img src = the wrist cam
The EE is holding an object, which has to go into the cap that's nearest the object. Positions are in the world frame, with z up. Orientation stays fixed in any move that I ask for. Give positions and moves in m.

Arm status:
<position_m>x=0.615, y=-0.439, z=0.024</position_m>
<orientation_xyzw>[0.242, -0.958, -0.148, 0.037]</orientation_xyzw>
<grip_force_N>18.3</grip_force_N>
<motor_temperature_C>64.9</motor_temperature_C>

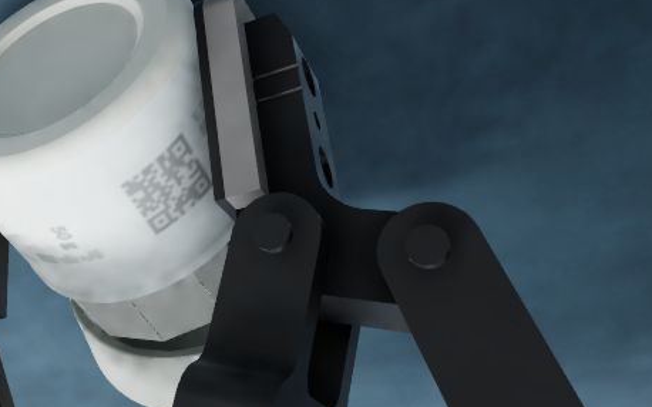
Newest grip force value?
18.3 N
